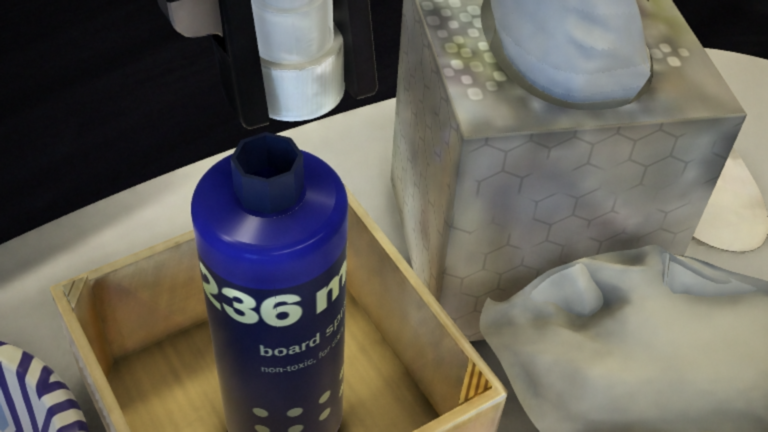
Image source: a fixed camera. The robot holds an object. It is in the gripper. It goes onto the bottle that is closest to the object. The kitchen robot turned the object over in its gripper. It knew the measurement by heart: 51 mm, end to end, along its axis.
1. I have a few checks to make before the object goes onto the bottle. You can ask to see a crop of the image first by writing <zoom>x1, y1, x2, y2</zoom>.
<zoom>130, 0, 500, 370</zoom>
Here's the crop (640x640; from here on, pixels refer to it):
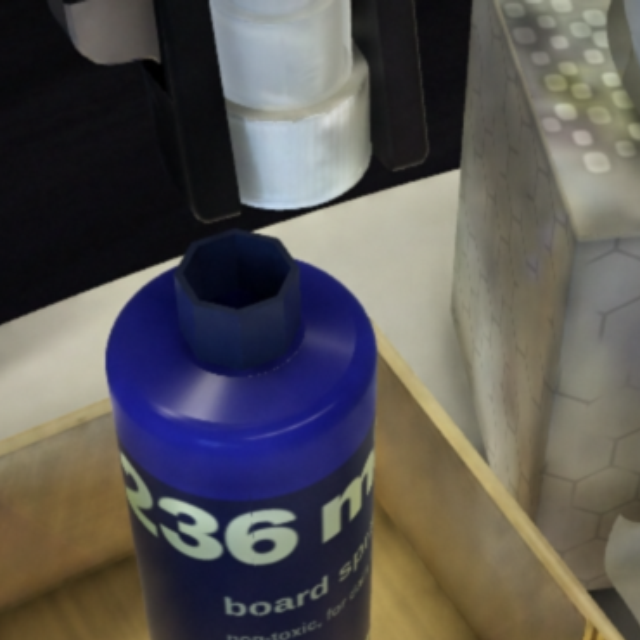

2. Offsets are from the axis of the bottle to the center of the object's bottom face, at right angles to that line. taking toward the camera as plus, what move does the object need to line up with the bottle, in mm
-7.8 mm

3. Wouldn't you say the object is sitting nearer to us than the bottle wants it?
Yes

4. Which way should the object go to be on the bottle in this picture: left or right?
left

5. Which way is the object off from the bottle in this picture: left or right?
right
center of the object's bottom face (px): (284, 152)
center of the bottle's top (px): (237, 270)
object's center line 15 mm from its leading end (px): (280, 76)
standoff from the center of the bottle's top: 33.4 mm
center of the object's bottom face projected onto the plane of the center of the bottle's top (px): (289, 299)
